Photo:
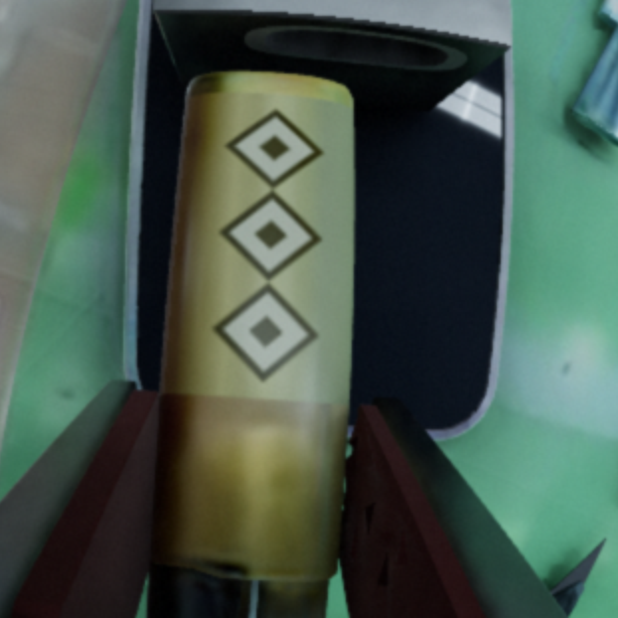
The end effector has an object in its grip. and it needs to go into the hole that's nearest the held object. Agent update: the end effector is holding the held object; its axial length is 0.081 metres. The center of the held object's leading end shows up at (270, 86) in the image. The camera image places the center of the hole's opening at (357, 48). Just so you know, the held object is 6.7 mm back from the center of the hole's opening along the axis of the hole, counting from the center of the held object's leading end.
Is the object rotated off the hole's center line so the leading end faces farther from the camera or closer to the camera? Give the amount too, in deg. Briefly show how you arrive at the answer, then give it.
If it were straight, the object would be seen about 73° from end-on
It's seen about 56° from end-on
Its tail end leans 73 - 56 = 17° closer to the camera, so its leading end points farther from the camera
=> 17 degrees farther
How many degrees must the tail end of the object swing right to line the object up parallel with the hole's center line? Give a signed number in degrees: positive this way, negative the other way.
-1
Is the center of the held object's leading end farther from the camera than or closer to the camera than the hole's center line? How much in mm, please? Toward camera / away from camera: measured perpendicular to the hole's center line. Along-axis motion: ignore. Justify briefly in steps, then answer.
Leading end at (270, 86), hole at (357, 48)
Gap along the axis ≈ 6.7 mm
Pushed straight in, it lands at (272, 45)
Its miss has a component of 1.6 px farther from the camera
Scale that way ≈ 2.32 px/mm
Offset = 1.6 / 2.32 = 0.7 mm
=> 0.7 mm farther
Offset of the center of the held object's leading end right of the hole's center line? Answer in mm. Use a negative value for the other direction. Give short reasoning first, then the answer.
Leading end at (270, 86), hole at (357, 48)
Gap along the axis ≈ 6.7 mm
Pushed straight in, it lands at (272, 45)
Its miss has a component of 85.8 px left
Scale that way ≈ 6.85 px/mm
Offset = 85.8 / 6.85 = 12.5 mm
=> -12.5
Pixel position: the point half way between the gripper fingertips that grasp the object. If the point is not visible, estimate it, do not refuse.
(249, 473)
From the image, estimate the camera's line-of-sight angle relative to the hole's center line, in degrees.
69
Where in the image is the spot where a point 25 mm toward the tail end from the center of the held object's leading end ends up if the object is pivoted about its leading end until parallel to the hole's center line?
(263, 251)
